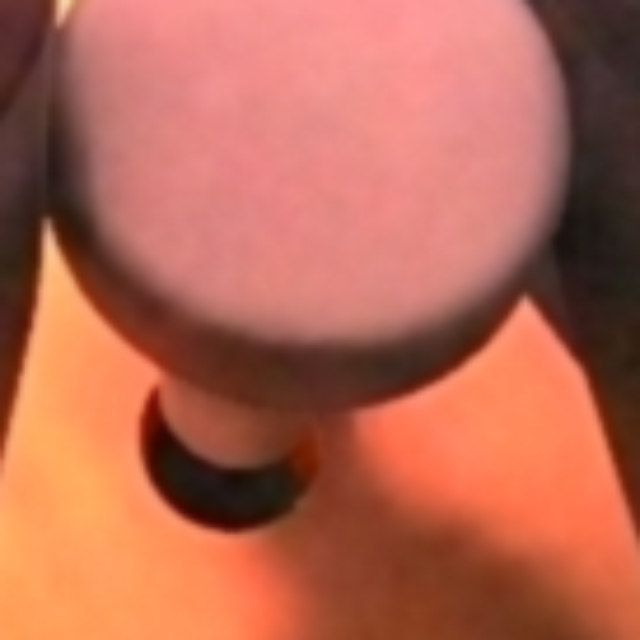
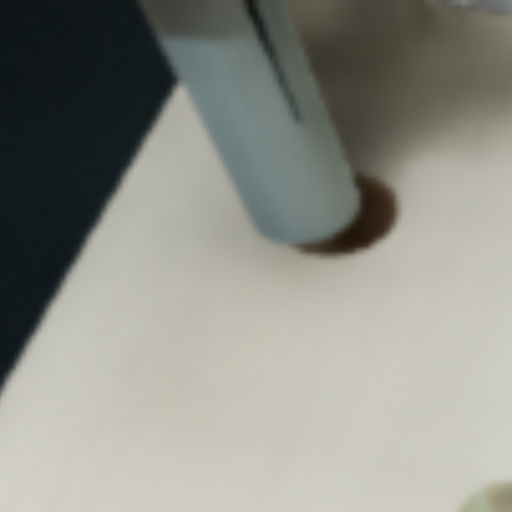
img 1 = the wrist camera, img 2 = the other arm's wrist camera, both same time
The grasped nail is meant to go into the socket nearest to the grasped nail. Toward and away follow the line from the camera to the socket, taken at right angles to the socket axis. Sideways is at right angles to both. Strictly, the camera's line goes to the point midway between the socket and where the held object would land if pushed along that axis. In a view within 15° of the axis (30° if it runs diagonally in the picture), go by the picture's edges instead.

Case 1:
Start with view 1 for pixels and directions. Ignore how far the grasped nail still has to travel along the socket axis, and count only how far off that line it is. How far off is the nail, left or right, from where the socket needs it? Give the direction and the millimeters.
1 mm right
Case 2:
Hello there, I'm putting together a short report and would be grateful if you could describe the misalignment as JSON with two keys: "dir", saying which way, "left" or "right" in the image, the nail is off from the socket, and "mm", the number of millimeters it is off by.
{"dir": "right", "mm": 1}
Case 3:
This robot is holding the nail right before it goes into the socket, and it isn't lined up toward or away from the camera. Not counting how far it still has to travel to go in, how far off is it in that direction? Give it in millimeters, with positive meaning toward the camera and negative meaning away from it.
-3 mm
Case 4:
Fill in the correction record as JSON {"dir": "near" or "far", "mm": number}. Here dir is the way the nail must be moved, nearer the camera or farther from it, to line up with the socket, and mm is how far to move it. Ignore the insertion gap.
{"dir": "near", "mm": 3}
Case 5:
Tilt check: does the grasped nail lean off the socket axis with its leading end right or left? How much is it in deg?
4° left
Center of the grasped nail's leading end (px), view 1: (238, 387)
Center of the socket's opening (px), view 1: (230, 436)
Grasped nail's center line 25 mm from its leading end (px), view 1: (265, 278)
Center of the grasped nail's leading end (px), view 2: (307, 211)
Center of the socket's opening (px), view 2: (337, 214)
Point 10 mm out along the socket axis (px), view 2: (315, 155)
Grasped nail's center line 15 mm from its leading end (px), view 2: (265, 118)
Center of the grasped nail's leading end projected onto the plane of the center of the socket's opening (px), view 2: (312, 225)
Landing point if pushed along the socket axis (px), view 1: (238, 396)
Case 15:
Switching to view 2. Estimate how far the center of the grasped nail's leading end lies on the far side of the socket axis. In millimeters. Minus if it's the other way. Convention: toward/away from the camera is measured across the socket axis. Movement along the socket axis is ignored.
-1
